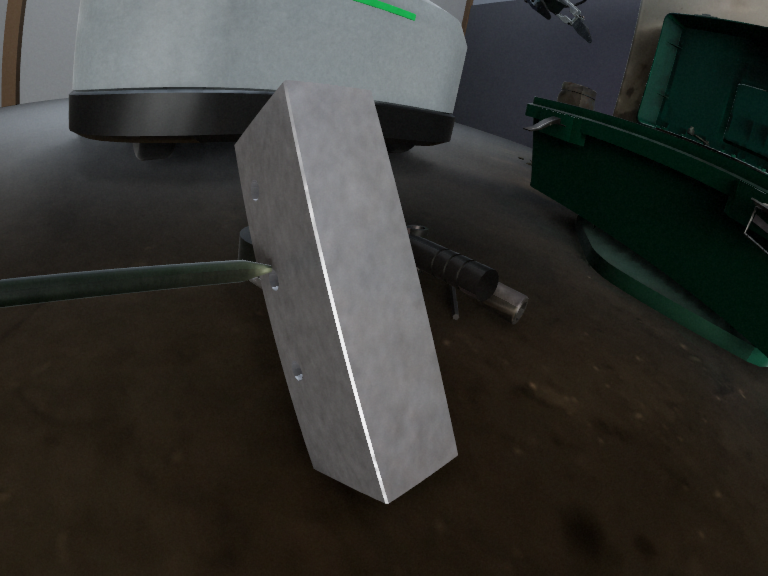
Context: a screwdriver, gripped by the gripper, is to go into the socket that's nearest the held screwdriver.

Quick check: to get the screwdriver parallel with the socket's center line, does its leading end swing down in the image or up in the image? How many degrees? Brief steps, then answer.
Leading end at [270, 268]
50 mm back along its center line: [89, 284]
If it were straight, that would be at [92, 307]
The difference has a component of 21.7 px up in the image
At about 4.35 px/mm, that's 21.7 / 4.35 = 5.0 mm
Its tail end leans asin(5.0 / 50) = 6° that way, so its leading end points down in the image
Final answer: Up, 6 deg
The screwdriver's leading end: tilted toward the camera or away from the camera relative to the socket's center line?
Away
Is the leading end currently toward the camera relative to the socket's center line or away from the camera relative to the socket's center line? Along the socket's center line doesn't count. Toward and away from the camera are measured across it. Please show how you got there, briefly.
Leading end at [270, 268], socket at [273, 279]
Gap along the axis ≈ 2.8 mm
Pushed straight in, it lands at [279, 267]
Its miss has a component of 7.7 px toward the camera
Scale that way ≈ 1.42 px/mm
Offset = 7.7 / 1.42 = 5.4 mm
Final answer: Toward
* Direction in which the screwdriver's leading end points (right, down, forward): [0.67, -0.09, 0.74]
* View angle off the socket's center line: 66 deg
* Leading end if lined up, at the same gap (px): [265, 281]
